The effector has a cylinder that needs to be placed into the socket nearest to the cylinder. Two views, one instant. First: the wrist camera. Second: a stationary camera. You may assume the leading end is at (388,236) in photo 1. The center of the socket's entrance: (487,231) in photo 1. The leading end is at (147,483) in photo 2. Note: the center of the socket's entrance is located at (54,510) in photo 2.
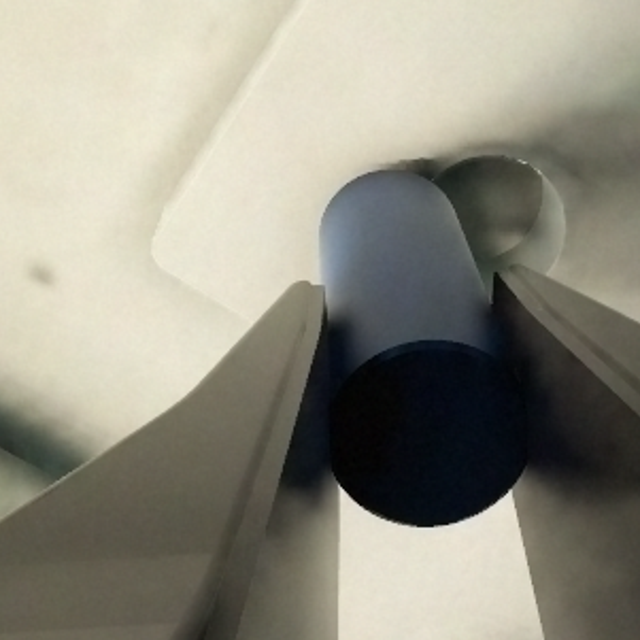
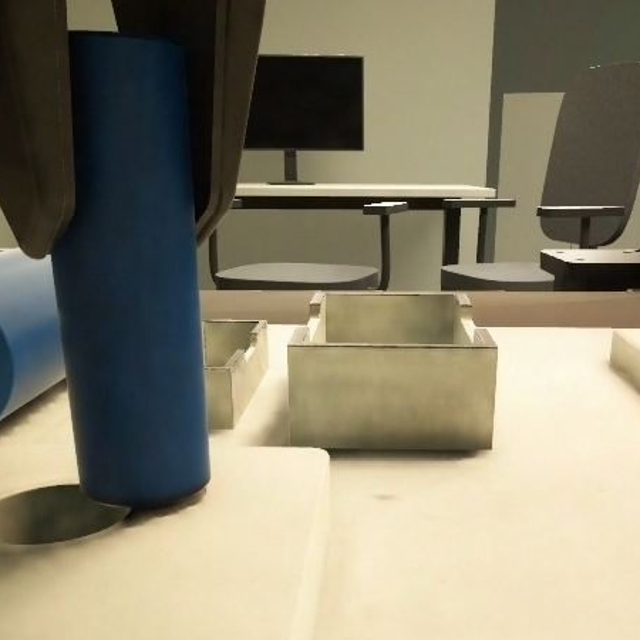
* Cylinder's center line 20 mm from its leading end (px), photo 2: (132,323)
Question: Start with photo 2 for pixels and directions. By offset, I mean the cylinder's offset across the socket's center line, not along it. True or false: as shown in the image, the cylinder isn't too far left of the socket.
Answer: True
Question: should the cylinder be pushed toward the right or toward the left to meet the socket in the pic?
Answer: toward the left
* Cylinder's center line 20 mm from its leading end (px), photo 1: (401,300)
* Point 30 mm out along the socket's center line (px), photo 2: (18,246)
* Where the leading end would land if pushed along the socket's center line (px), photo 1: (388,233)
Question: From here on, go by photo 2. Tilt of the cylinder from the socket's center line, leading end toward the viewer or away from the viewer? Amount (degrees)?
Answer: 1° away
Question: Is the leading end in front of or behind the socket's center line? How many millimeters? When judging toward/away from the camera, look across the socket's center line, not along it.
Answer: 2.7 mm behind
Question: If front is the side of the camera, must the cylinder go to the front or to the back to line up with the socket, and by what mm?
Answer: To the front, 2.7 mm.
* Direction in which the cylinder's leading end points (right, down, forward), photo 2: [-0.01, 0.93, 0.36]
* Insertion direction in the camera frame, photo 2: [-0.01, 0.94, 0.34]
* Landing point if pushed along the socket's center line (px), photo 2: (147,491)
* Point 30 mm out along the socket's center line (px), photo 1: (531,338)
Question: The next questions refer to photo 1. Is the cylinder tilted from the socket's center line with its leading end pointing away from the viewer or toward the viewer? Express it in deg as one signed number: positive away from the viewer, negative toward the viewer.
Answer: 1
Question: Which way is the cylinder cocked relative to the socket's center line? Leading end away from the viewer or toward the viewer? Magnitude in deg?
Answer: 1° away
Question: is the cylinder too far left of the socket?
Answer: yes
